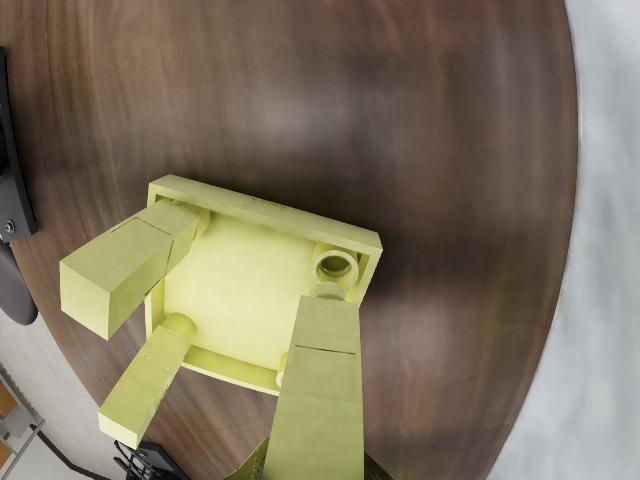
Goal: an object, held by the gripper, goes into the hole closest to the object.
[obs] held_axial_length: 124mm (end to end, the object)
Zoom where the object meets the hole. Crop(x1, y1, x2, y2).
crop(240, 210, 460, 430)
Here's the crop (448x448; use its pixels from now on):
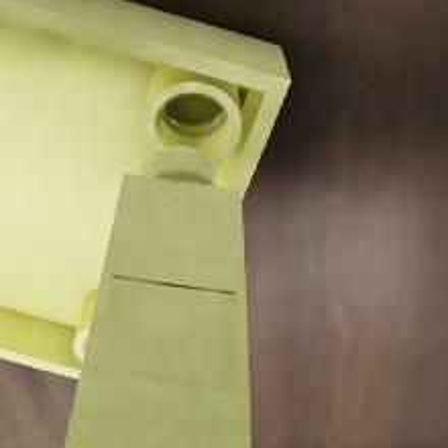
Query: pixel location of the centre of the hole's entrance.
[192, 126]
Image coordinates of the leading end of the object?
[179, 172]
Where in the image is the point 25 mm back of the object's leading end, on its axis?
[174, 225]
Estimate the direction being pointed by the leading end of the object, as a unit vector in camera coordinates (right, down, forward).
[0.07, -0.41, 0.91]
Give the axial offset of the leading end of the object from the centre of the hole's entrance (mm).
23.2
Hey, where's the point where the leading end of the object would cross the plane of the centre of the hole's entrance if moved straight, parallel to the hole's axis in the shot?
[181, 134]
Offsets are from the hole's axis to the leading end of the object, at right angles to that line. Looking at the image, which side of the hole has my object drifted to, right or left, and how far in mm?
Left, 3.3 mm
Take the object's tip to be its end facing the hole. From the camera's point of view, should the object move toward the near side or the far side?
Toward the near side.
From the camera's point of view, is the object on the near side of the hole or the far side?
The far side.
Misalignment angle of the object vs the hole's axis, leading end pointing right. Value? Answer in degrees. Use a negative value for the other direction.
1
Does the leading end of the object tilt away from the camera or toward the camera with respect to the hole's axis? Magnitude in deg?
2° toward
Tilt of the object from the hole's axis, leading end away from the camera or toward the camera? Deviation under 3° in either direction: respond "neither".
neither
